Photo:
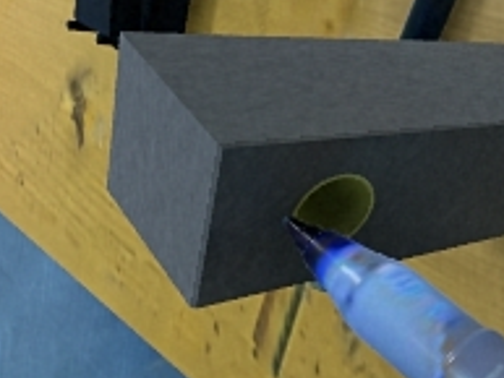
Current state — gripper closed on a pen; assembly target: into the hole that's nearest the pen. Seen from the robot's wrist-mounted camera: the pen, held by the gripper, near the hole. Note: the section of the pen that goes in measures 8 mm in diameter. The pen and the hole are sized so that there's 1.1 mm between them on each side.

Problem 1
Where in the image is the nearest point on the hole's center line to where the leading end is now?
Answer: [334, 213]
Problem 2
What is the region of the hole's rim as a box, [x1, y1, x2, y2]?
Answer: [294, 177, 370, 246]
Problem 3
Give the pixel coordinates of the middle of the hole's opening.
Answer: [333, 212]
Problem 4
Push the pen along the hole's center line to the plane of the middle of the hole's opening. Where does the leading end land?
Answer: [284, 217]
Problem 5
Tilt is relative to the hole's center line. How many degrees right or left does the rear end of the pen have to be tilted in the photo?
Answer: 7° left.
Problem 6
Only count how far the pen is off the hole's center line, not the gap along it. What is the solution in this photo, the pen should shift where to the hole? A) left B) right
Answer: B
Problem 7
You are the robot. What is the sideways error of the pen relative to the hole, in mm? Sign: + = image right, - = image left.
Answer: -4.6 mm
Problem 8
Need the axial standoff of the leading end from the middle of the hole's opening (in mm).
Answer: 0.1 mm
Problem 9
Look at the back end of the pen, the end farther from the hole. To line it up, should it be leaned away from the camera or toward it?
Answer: Toward it
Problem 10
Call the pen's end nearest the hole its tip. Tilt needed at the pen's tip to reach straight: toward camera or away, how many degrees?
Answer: Away, 8°
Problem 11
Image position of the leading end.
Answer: [285, 218]
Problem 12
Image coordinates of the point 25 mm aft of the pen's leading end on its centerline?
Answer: [441, 349]
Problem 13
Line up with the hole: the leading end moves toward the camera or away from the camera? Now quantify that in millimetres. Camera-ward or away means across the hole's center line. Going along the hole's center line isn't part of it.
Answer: away, 4.7 mm
